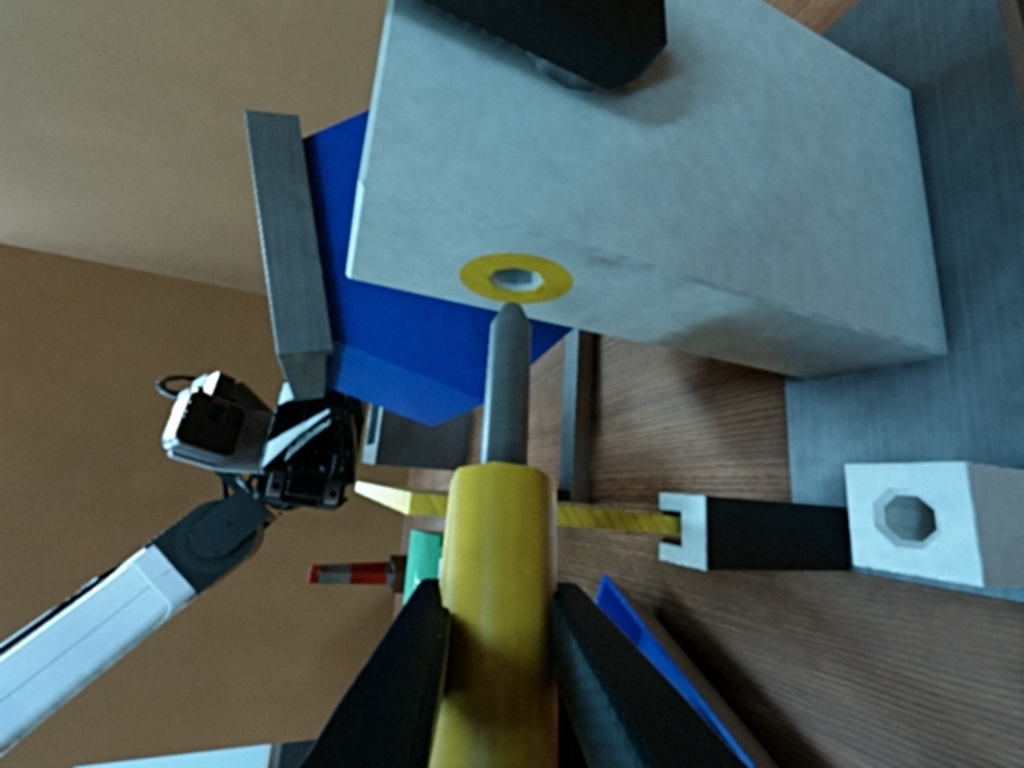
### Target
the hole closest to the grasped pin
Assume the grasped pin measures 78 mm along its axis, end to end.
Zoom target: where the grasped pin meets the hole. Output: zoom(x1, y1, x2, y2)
zoom(400, 160, 740, 500)
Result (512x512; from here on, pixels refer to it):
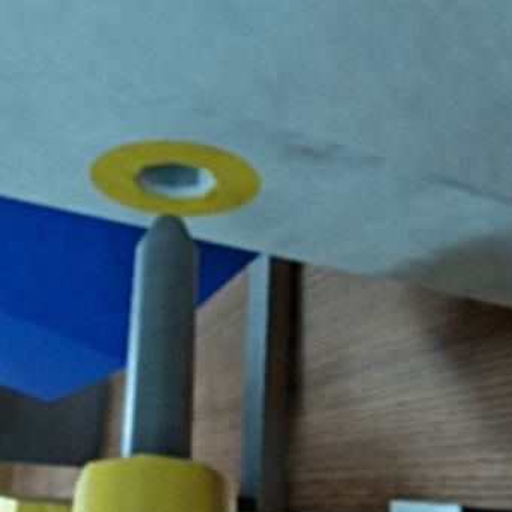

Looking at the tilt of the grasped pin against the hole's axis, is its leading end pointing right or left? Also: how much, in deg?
1° left

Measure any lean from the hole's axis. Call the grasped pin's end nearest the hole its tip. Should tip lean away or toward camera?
toward

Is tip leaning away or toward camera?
away

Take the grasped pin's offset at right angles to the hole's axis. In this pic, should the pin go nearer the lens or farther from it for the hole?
Farther

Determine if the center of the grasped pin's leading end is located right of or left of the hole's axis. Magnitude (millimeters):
0.4 mm left
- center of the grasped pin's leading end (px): (169, 222)
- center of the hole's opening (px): (174, 182)
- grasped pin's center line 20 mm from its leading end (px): (162, 351)
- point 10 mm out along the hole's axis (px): (170, 244)
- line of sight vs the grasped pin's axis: 50°
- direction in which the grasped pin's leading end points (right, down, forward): [0.04, -0.86, 0.51]
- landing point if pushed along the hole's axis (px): (174, 152)
